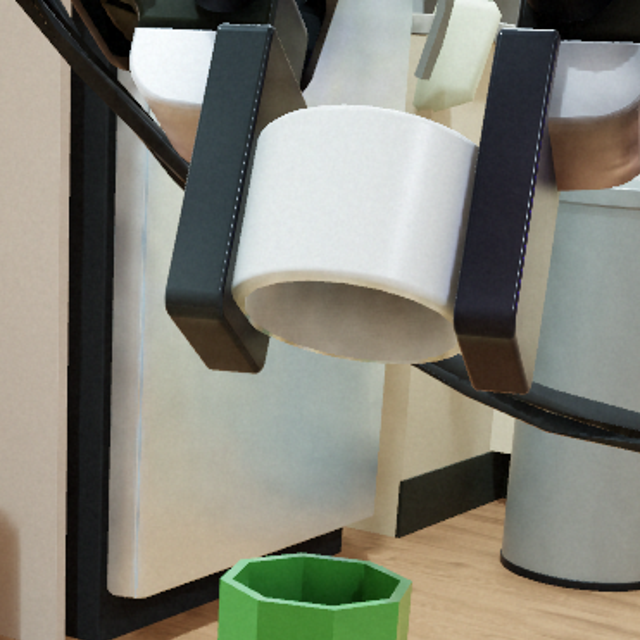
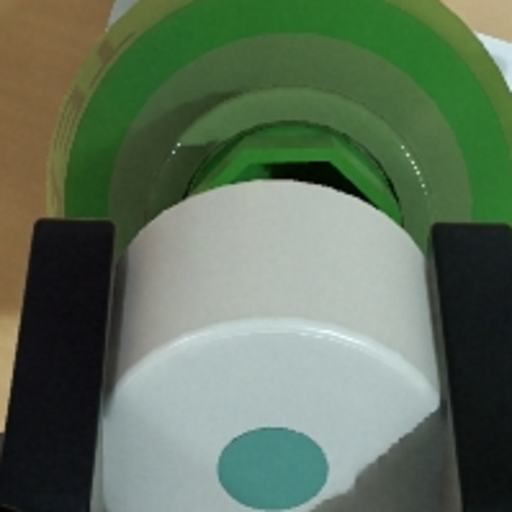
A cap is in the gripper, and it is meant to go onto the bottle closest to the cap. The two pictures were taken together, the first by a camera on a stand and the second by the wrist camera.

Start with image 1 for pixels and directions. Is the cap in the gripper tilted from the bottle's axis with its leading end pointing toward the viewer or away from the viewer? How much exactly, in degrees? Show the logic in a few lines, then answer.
If it were straight, the cap would be seen about 83° from end-on
It's seen about 109° from end-on
Its back end leans 109 - 83 = 26° away from the viewer, so its leading end points toward the viewer
Answer: 26° toward
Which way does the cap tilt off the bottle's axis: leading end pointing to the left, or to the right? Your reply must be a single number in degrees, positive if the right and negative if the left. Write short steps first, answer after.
Leading end at [351, 323]
20 mm back along its center line: [377, 167]
If it were straight, that would be at [363, 149]
The difference has a component of 16.5 px to the right
At about 8.4 px/mm, that's 16.5 / 8.4 = 2.0 mm
Its back end leans asin(2.0 / 20) = 6° that way, so its leading end points to the left
Answer: -6
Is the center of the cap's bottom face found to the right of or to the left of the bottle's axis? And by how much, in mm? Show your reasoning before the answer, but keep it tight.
Leading end at [351, 323], bottle at [317, 579]
Gap along the axis ≈ 32.4 mm
Pushed straight on, it lands at [333, 581]
Its miss has a component of 16.2 px to the right
Scale that way ≈ 7.87 px/mm
Offset = 16.2 / 7.87 = 2.1 mm
Answer: 2.1 mm right
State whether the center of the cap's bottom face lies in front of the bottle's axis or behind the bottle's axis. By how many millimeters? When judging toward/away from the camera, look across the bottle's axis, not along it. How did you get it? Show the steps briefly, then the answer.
Leading end at [351, 323], bottle at [317, 579]
Gap along the axis ≈ 32.4 mm
Pushed straight on, it lands at [333, 581]
Its miss has a component of 0.3 px toward the viewer
Scale that way ≈ 2.24 px/mm
Offset = 0.3 / 2.24 = 0.1 mm
Answer: 0.1 mm in front
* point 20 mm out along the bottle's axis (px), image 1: [327, 424]
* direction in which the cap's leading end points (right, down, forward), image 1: [-0.16, 0.98, -0.12]
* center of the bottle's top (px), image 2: [291, 256]
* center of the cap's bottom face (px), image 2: [272, 315]
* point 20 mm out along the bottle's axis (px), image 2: [293, 288]
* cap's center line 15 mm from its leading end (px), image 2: [272, 424]
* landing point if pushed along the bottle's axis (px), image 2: [272, 260]
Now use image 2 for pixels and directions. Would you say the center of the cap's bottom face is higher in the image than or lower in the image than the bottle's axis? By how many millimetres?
0.4 mm lower
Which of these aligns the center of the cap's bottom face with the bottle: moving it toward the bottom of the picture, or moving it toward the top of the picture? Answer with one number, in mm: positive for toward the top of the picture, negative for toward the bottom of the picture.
0.4
